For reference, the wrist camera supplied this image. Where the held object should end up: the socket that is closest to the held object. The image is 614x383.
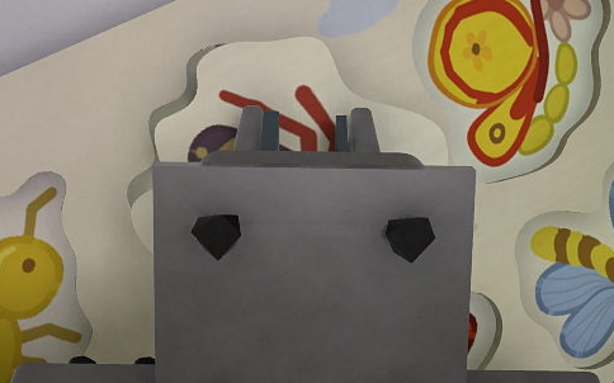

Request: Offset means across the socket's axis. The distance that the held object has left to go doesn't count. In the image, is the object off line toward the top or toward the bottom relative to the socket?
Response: Toward the bottom
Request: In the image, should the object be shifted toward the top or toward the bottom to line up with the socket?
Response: Toward the top
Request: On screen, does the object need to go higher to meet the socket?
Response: Yes
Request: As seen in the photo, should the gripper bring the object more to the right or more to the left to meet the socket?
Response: It should bring it more to the right.
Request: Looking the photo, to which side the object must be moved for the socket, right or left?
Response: Right
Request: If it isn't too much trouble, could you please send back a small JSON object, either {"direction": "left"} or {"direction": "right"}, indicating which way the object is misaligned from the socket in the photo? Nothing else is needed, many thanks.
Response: {"direction": "left"}
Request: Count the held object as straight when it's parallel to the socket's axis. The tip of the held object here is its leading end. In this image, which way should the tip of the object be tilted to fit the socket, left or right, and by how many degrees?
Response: Left, 16 degrees
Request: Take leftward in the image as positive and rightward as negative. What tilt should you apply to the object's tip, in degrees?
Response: 16°
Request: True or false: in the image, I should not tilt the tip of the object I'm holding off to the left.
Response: False
